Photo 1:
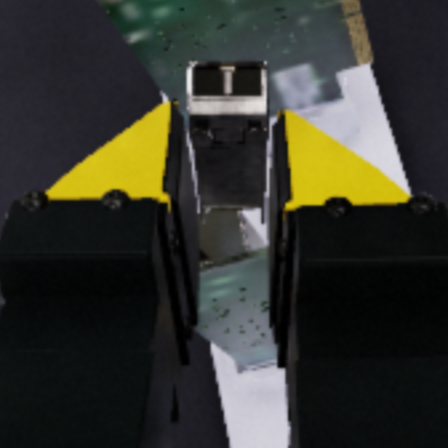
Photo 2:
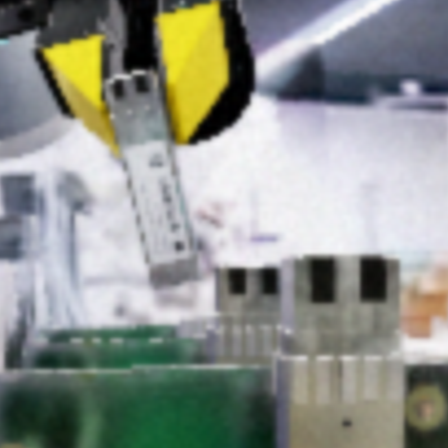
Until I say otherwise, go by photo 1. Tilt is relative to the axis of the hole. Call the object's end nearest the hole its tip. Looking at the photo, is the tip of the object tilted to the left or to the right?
To the left.
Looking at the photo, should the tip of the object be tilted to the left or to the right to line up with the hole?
To the right.
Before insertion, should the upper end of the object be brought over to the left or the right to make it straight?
left
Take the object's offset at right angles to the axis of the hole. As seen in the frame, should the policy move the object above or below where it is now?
Below
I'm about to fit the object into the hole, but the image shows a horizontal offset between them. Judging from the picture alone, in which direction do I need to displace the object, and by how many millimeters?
Left, 7.3 mm.
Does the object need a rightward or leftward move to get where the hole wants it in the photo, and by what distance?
Leftward, 7.3 mm
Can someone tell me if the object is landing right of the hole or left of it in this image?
It's landing right of it.
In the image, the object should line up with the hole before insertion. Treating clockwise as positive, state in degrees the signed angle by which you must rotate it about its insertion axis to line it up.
-12.2°
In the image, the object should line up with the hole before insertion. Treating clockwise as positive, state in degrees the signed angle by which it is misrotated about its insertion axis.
+12.2°
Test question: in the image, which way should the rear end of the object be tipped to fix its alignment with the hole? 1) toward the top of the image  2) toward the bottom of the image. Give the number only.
2
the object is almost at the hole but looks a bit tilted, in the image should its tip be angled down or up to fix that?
its tip should be angled up.
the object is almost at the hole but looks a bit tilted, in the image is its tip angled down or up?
its tip is angled down.
